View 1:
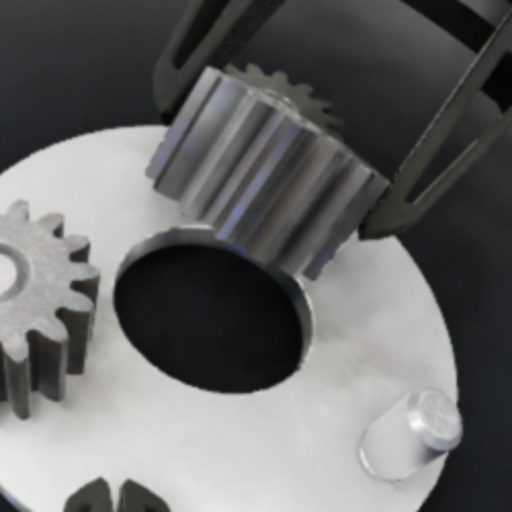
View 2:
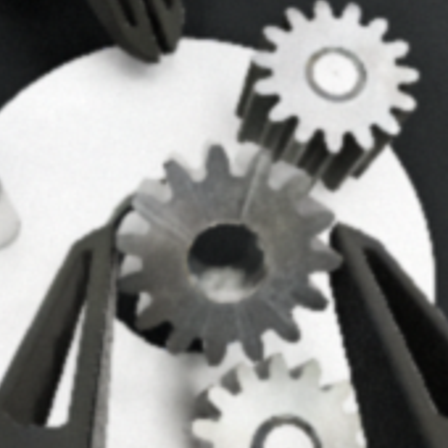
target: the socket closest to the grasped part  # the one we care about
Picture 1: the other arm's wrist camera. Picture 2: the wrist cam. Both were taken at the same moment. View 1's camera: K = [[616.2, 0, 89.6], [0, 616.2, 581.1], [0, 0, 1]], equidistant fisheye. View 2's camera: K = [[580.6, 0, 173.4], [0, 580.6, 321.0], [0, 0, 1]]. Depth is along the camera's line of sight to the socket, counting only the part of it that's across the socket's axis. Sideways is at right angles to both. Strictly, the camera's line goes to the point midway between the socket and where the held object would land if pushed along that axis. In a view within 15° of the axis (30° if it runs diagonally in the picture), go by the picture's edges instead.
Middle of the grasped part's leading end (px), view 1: (234, 218)
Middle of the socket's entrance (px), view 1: (216, 302)
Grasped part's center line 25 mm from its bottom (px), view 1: (298, 124)
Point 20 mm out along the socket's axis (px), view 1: (239, 251)
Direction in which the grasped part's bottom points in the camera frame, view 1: [-0.41, 0.51, 0.75]
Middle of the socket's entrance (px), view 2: (189, 260)
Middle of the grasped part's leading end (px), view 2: (218, 235)
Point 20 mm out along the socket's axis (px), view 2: (197, 235)
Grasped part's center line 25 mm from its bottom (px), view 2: (226, 261)
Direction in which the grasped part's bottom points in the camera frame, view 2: [0.01, -0.34, 0.94]
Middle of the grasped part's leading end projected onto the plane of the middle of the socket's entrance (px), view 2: (205, 268)
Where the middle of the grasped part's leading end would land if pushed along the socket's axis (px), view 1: (206, 288)
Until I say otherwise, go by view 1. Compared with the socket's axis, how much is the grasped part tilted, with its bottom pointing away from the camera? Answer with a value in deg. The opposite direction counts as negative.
-30
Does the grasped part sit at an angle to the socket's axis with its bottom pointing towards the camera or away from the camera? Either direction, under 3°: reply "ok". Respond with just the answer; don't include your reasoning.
Towards
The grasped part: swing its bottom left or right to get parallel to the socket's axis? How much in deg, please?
Right, 10°
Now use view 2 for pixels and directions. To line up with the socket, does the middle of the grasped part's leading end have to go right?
No
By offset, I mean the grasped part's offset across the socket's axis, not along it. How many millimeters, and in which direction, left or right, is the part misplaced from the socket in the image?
4.6 mm, right
